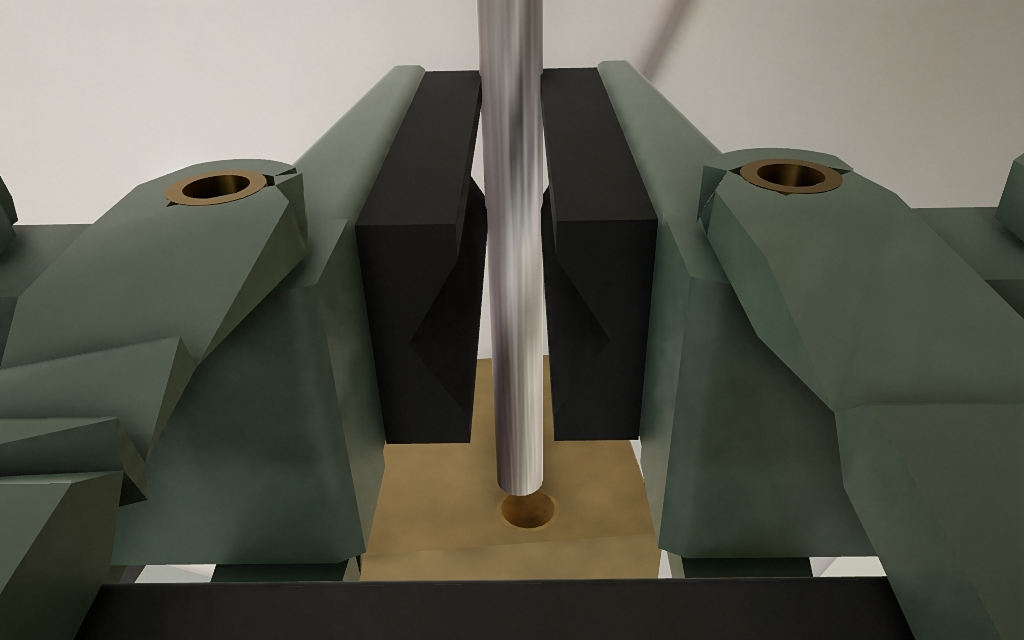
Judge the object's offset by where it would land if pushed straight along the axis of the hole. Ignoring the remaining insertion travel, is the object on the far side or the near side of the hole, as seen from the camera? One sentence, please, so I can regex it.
It is on the far side.
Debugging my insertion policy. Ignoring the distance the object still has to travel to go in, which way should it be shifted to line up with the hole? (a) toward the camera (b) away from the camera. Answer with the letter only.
a
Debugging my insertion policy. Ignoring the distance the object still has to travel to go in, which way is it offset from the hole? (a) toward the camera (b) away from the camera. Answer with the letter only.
b
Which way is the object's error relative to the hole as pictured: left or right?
Left
